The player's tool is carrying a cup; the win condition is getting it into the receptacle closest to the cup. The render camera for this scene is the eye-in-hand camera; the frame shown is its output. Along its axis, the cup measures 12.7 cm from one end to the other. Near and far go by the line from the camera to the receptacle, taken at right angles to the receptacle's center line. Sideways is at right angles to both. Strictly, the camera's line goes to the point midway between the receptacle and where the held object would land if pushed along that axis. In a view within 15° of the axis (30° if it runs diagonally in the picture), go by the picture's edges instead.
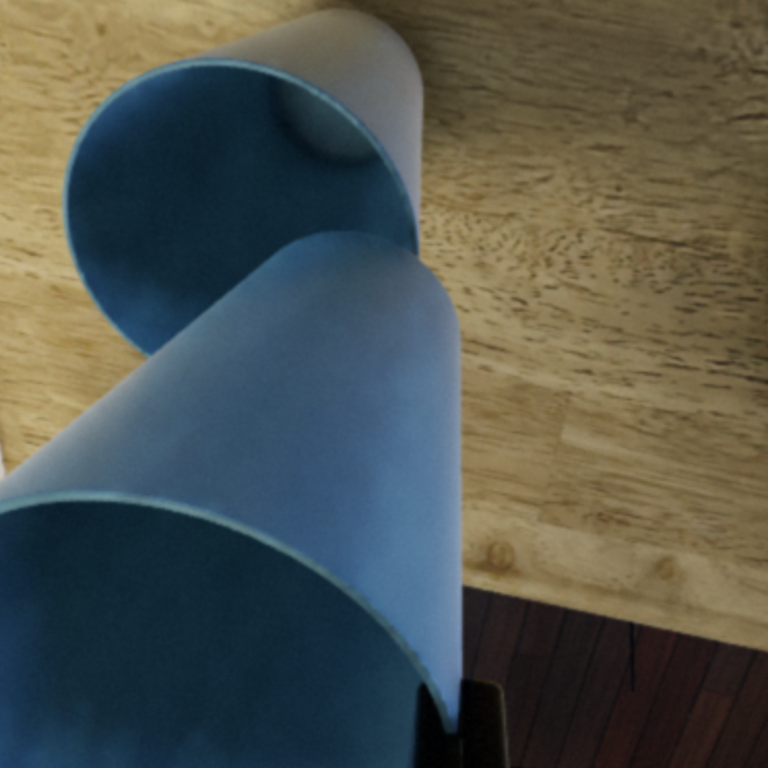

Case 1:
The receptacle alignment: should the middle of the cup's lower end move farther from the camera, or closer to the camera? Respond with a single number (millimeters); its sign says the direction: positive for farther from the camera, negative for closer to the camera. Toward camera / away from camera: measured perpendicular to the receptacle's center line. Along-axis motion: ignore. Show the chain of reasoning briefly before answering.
Leading end at [354, 328], receptacle at [237, 242]
Gap along the axis ≈ 1.4 mm
Pushed straight in, it lands at [355, 325]
Its miss has a component of 15.1 px farther from the camera
Scale that way ≈ 3.57 px/mm
Offset = 15.1 / 3.57 = 4.2 mm
Answer: -4.2
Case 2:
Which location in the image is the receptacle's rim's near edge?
[312, 92]
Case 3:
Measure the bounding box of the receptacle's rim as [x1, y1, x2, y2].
[70, 65, 411, 393]
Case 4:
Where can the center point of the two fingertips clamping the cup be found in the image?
[452, 735]
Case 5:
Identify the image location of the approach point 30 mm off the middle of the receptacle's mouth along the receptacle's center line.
[197, 299]
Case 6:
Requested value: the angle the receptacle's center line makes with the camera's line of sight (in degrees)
30
